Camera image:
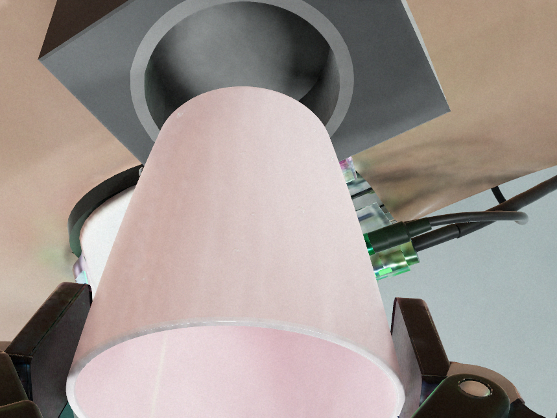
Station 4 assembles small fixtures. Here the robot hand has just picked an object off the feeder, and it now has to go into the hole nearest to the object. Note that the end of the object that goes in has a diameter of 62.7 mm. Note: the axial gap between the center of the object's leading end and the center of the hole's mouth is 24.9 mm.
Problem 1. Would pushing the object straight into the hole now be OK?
No. Swing the object's rear end 3.1° to the right, pivoting on its leading end. Move the object 4.4 mm toward the viewer. Then guide it straight in.
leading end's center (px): [244, 154]
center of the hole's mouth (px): [242, 94]
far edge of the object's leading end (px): [246, 212]
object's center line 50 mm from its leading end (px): [239, 286]
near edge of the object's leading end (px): [240, 83]
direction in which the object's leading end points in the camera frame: [0.03, -0.78, 0.62]
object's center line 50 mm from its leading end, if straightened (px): [249, 282]
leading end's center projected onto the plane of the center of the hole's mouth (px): [242, 105]
